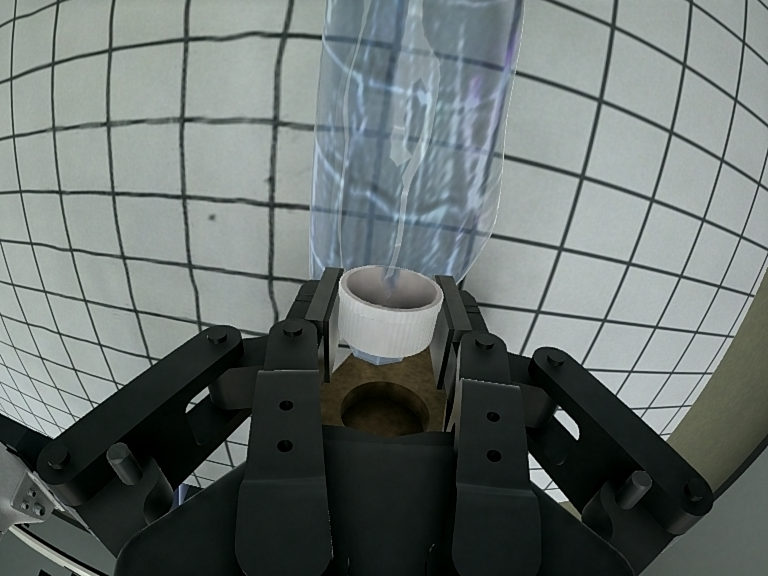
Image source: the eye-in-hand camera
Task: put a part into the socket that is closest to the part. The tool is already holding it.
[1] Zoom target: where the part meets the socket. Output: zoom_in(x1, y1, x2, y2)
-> zoom_in(280, 230, 520, 470)
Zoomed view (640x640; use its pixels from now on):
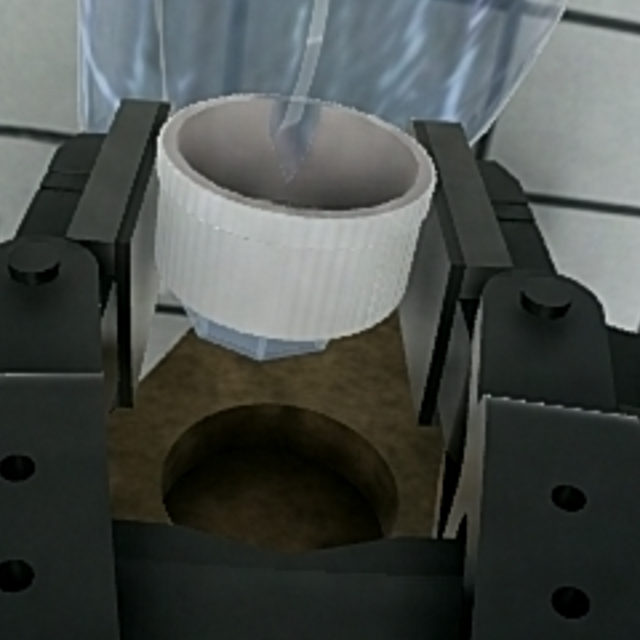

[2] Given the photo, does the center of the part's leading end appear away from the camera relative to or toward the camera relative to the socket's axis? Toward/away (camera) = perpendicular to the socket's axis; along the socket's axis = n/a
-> Away

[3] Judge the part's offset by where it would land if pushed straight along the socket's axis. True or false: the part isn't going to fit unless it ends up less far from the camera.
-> True

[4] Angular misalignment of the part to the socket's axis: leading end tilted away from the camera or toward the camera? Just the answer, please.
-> Toward

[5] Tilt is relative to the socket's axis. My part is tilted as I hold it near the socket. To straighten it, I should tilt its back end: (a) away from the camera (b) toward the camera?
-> b

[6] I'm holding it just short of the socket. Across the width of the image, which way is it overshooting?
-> To the left.

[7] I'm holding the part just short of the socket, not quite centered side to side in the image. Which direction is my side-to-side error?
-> Leftward.

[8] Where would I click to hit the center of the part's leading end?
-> (279, 269)

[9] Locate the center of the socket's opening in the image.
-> (281, 486)

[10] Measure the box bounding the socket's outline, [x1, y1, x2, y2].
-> [160, 404, 398, 583]

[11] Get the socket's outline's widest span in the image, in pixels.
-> 240 px

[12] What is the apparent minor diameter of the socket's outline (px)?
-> 177 px

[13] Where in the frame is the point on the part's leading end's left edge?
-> (156, 247)

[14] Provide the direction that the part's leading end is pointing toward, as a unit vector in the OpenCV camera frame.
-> [-0.13, 0.89, 0.43]

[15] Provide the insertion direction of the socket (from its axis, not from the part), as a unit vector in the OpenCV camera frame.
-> [-0.13, 0.86, 0.49]

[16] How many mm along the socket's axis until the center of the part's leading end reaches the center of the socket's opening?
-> 28.5 mm

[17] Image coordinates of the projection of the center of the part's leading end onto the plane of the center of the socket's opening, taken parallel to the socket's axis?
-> (252, 430)
